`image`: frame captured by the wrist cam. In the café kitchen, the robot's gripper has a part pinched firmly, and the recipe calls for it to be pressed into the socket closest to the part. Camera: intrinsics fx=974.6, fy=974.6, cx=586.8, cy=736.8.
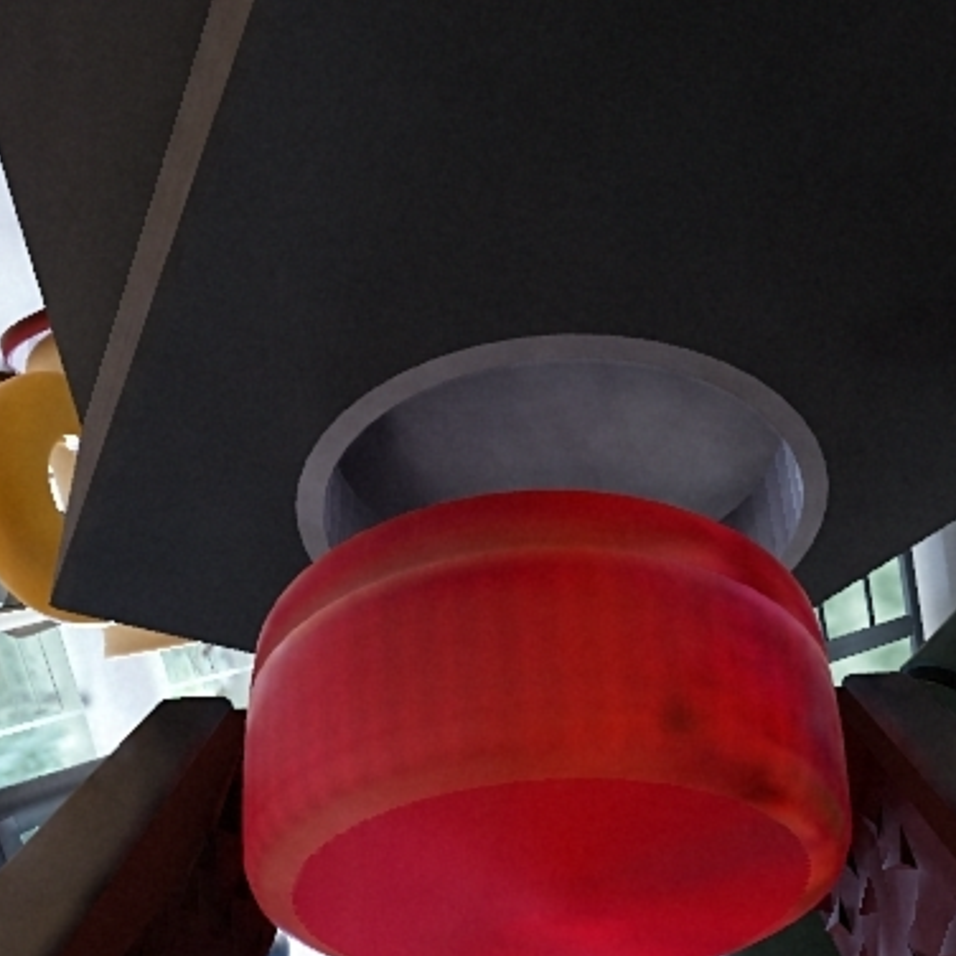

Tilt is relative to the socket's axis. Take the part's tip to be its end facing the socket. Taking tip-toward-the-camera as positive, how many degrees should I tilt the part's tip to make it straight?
8 degrees
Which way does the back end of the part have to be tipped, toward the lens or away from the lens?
Away from the lens
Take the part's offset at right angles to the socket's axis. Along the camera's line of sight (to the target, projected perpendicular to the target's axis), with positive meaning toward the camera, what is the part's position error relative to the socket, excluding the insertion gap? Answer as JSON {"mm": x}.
{"mm": 8}
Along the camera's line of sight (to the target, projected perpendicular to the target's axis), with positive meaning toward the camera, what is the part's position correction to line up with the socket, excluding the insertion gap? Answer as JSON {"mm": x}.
{"mm": -8}
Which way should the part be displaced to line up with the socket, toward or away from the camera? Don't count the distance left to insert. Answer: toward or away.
away
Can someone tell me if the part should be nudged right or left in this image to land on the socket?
It should be nudged right.
